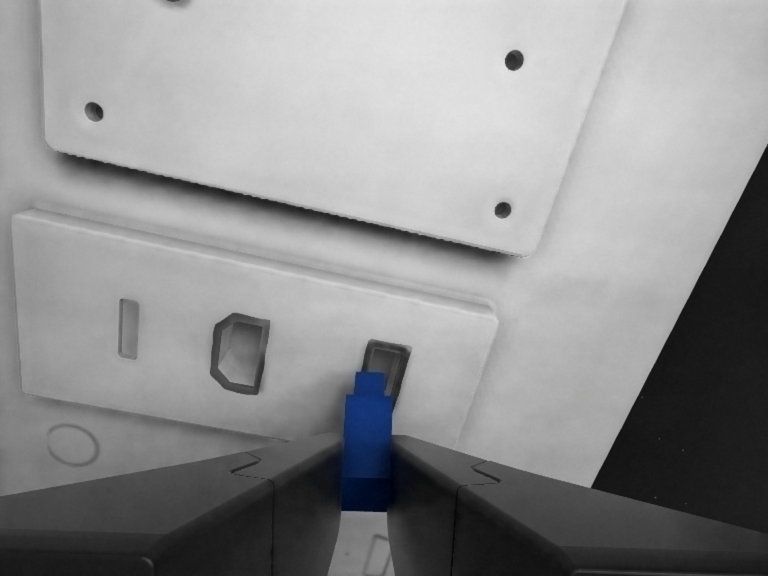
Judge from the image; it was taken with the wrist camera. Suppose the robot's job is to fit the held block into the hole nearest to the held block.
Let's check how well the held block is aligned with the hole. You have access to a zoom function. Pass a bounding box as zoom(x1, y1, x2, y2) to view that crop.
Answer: zoom(260, 260, 520, 520)
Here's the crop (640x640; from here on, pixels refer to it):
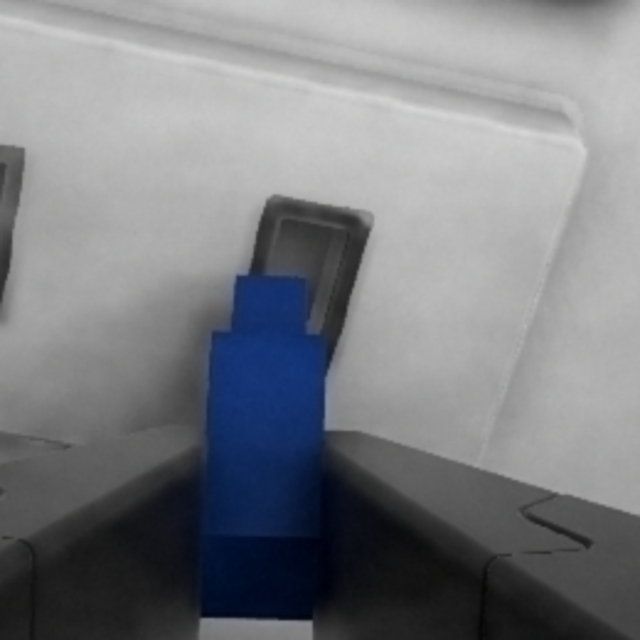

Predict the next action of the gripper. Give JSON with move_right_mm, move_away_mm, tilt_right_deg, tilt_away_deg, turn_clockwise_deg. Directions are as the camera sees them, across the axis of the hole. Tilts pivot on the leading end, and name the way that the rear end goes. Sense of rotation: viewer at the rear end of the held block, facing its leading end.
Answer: {"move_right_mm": 2.8, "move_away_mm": -0.2, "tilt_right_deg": 0, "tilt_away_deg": -7, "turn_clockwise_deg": 11}

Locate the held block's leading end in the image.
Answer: (268, 350)

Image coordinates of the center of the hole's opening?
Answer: (295, 301)

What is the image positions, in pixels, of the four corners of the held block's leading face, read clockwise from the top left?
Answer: (235, 274), (306, 277), (298, 419), (232, 417)

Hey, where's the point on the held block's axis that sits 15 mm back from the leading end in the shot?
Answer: (263, 468)

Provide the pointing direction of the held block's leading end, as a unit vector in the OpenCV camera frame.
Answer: [0.00, -0.46, 0.89]

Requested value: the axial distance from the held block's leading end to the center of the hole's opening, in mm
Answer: 8

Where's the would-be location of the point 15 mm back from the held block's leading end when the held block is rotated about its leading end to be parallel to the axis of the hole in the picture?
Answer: (264, 453)

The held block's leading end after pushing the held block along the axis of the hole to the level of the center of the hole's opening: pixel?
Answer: (269, 303)

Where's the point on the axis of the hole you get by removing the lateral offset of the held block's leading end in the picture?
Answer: (295, 348)
